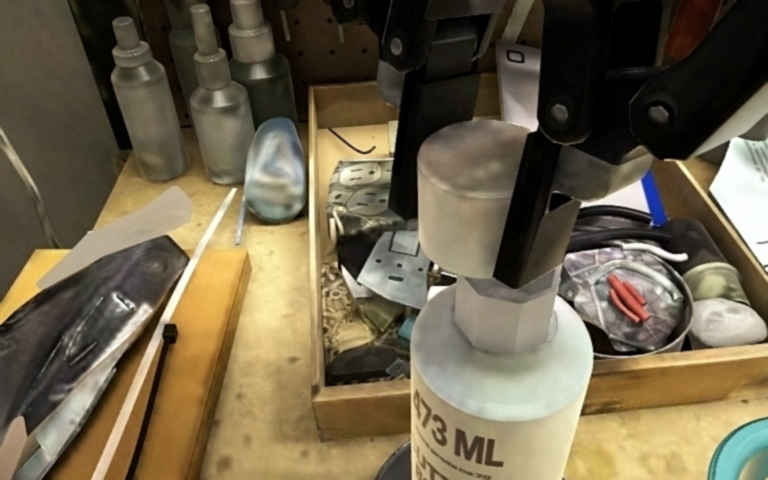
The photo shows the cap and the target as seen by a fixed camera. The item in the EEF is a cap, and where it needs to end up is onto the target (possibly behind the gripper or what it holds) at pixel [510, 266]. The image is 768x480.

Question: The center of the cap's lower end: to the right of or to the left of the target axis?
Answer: Left
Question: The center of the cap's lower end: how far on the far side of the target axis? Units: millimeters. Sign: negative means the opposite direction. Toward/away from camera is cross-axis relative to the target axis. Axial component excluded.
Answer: 5.7
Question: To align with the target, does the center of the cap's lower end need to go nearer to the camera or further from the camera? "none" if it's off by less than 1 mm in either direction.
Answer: Nearer
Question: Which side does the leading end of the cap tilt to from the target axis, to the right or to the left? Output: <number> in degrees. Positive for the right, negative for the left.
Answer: 0.9
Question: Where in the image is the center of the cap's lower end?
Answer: (480, 236)
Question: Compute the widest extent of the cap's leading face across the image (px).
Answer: 126
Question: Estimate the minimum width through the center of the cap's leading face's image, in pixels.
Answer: 80
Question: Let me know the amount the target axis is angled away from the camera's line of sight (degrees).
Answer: 47.4
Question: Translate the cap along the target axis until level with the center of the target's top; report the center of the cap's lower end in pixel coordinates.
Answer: (479, 248)
